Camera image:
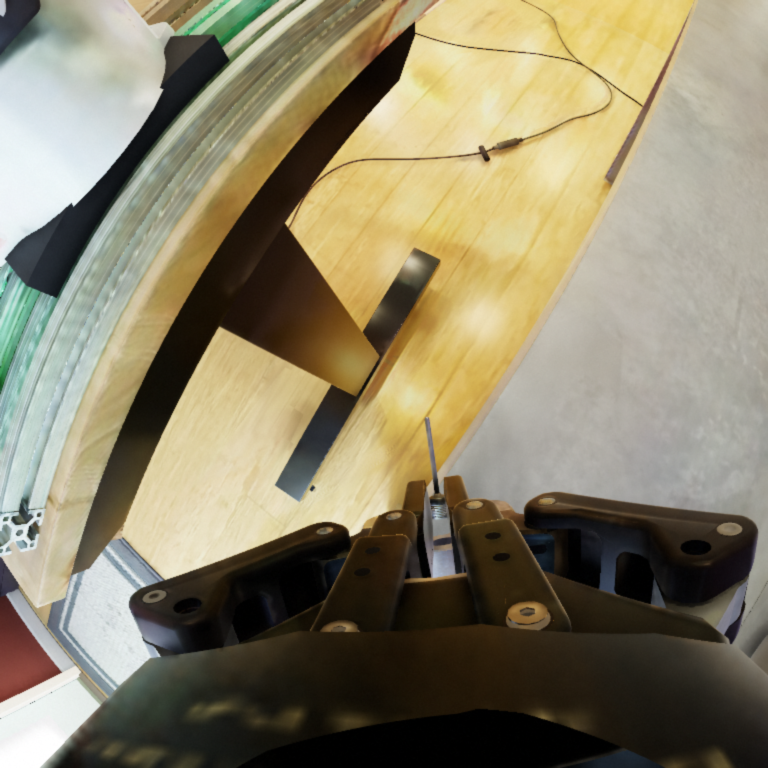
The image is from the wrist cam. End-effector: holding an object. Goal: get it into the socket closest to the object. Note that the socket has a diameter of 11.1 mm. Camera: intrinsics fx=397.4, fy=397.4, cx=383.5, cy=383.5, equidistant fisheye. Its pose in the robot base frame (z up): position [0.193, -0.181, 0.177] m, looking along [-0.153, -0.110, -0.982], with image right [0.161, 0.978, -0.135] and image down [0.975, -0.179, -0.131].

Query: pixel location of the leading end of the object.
(440, 517)

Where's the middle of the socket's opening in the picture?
(443, 541)

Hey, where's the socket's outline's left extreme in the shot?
(429, 543)

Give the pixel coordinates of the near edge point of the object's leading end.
(440, 519)

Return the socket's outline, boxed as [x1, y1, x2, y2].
[430, 537, 457, 545]

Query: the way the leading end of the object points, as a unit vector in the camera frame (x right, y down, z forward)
[0.14, 0.98, -0.11]

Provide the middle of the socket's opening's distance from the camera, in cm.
16.0 cm

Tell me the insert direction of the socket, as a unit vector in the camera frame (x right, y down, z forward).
[0.16, 0.98, -0.15]

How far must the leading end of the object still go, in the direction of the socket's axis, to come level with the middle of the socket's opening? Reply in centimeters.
1.11 cm

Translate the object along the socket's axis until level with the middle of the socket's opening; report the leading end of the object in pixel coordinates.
(444, 544)

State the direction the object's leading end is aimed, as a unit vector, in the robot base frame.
[1.00, -0.03, -0.04]

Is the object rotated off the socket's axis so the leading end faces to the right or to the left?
left

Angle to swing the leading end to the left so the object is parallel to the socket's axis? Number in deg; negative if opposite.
-1.6

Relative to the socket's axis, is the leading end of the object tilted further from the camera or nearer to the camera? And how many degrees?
2.5° further

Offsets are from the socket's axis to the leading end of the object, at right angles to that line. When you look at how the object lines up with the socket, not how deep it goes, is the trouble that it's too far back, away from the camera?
No

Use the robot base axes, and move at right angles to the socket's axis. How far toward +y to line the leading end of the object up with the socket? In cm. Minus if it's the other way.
-0.02

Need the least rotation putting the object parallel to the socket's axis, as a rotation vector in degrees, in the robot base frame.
[0, -3, 2]
